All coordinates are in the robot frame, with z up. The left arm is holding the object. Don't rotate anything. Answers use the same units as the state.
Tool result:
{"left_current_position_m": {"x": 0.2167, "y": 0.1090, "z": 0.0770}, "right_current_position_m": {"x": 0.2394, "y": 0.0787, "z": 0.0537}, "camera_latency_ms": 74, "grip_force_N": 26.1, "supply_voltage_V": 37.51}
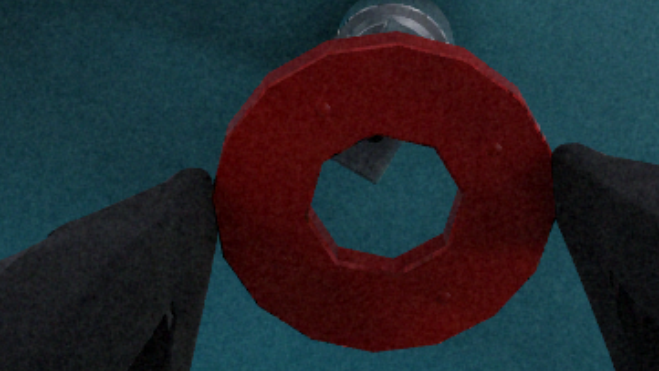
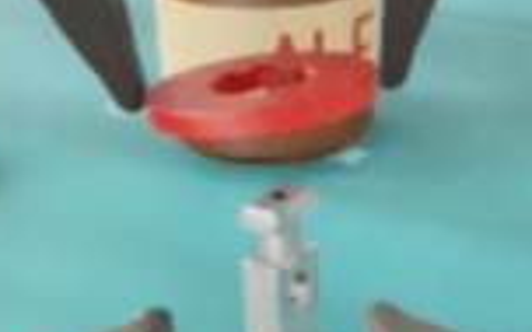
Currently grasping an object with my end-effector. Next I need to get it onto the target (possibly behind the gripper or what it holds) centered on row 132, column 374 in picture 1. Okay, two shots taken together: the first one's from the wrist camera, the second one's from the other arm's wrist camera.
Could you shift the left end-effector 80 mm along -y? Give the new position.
{"x": 0.2167, "y": 0.0290, "z": 0.0770}
